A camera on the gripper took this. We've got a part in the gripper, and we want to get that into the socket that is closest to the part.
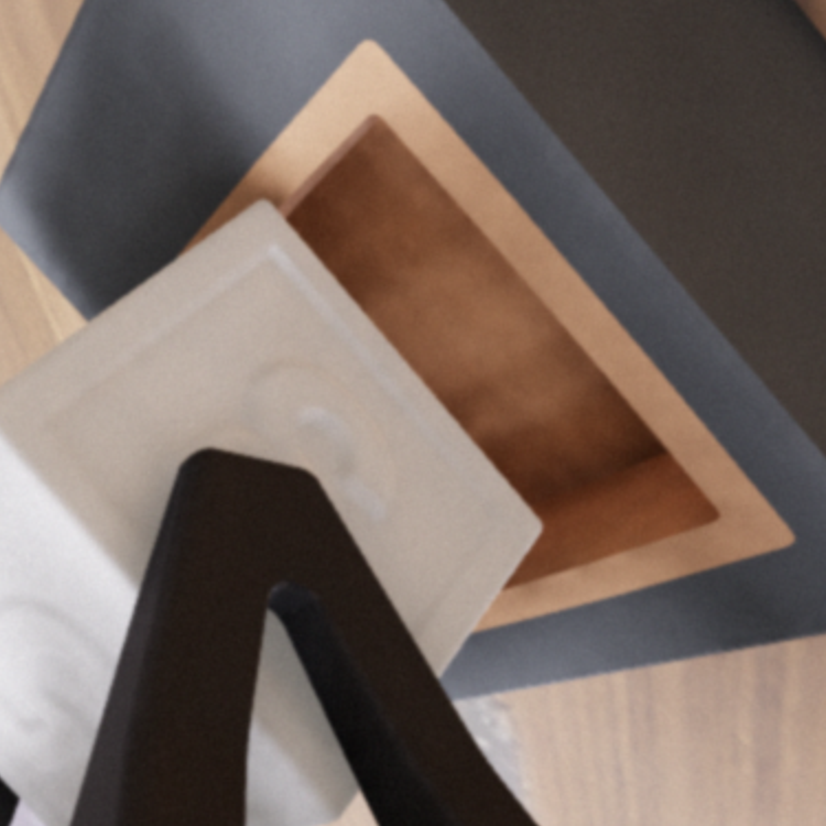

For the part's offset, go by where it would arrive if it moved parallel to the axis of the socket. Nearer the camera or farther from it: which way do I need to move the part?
Nearer the camera.
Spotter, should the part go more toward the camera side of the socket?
Yes
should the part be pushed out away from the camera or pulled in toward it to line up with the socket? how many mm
pulled in toward the camera, 12.7 mm
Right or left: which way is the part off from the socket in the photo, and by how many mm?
Left, 7.1 mm
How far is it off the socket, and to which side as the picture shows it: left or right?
7.1 mm to the left
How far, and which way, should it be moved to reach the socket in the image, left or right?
7.1 mm right
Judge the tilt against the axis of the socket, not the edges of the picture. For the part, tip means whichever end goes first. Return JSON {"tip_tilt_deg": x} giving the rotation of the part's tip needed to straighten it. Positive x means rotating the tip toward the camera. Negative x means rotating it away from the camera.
{"tip_tilt_deg": 11}
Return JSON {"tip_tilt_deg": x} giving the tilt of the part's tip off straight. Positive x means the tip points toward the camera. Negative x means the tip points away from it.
{"tip_tilt_deg": -11}
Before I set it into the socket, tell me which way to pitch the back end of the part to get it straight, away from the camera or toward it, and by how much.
Away from the camera by 11°
